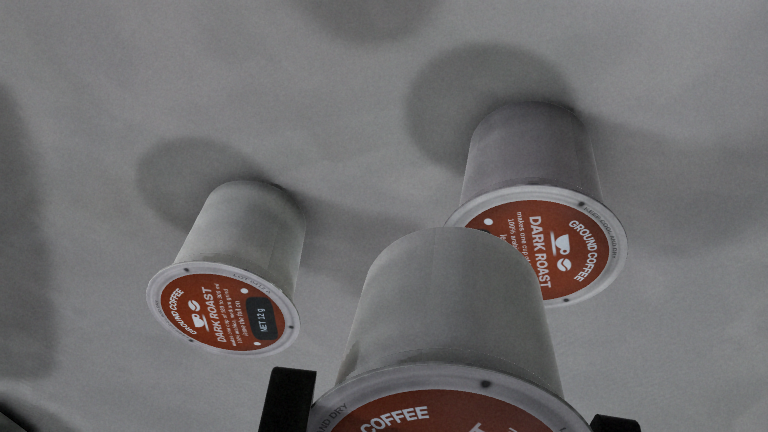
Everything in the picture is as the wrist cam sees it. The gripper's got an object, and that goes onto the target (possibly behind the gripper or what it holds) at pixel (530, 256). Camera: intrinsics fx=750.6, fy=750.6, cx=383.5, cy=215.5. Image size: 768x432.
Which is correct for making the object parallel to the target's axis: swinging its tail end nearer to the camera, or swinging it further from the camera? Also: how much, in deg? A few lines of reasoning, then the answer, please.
Leading end at (451, 294)
30 mm back along its center line: (447, 404)
If it were straight, that would be at (441, 422)
The difference has a component of 15.6 px nearer to the camera
At about 2.84 px/mm, that's 15.6 / 2.84 = 5.5 mm
Its tail end leans asin(5.5 / 30) = 11° that way, so its leading end points further from the camera
Final answer: 11° further
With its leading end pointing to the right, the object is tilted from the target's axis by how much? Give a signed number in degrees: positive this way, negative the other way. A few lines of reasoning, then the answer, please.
Leading end at (451, 294)
30 mm back along its center line: (447, 404)
If it were straight, that would be at (441, 422)
The difference has a component of 6.9 px to the right
At about 5.52 px/mm, that's 6.9 / 5.52 = 1.3 mm
Its tail end leans asin(1.3 / 30) = 2° that way, so its leading end points to the left
Final answer: -2
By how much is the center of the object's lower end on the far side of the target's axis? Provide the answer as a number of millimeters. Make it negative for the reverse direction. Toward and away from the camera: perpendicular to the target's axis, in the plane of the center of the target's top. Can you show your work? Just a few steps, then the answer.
Leading end at (451, 294), target at (530, 256)
Gap along the axis ≈ 38.0 mm
Pushed straight on, it lands at (461, 174)
Its miss has a component of 79.9 px nearer to the camera
Scale that way ≈ 2.71 px/mm
Offset = 79.9 / 2.71 = 29.5 mm
Final answer: -29.5
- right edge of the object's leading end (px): (540, 296)
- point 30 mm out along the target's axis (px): (532, 348)
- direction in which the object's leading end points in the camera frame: [0.10, -0.57, 0.81]
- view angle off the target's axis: 48°
